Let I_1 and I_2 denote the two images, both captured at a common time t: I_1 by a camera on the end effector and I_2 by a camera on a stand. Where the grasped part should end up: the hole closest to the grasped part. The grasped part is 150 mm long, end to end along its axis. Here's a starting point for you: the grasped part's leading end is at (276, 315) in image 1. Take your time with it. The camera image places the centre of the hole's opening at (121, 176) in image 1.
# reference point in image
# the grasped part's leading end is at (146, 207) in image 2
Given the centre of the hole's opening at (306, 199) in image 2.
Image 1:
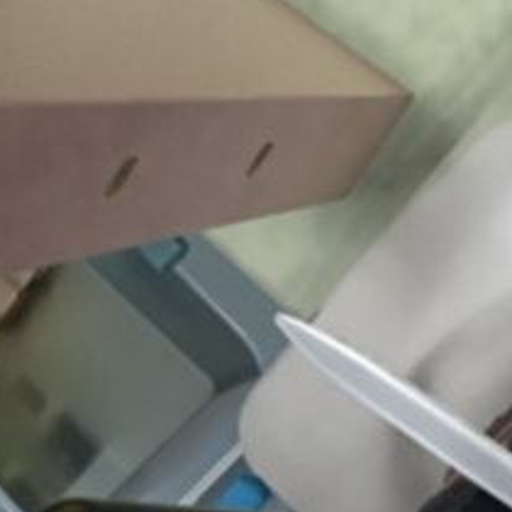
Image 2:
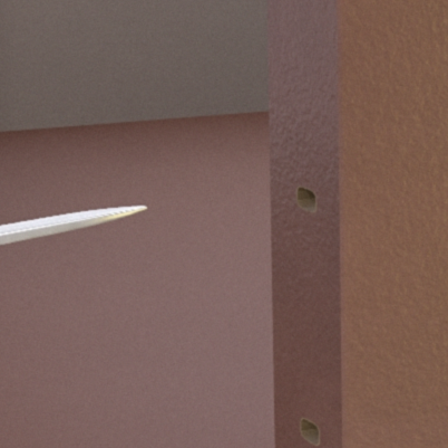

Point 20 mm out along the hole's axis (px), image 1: (250, 269)
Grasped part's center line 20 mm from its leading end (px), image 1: (407, 407)
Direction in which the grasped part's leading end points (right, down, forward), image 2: [0.94, -0.18, 0.28]
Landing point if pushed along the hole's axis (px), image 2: (299, 189)
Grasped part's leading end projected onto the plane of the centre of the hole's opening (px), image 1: (105, 193)

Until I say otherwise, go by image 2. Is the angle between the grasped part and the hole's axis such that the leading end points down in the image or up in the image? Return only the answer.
Up

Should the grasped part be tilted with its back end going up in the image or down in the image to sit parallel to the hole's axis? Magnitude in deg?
4 degrees up

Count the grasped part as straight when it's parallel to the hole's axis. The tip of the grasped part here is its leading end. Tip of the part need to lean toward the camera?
No

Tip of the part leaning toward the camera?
Yes

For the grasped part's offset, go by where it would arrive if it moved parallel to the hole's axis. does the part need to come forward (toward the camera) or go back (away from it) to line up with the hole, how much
forward, 2.3 mm

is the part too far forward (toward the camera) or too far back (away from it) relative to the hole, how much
too far back, 2.3 mm

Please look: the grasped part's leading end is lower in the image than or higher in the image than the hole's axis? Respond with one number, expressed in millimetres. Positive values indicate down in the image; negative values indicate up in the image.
-1.6

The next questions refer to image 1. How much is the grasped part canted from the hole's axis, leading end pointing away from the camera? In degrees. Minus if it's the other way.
-5

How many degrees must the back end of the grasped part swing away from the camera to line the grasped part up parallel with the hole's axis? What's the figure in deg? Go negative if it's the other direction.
-5
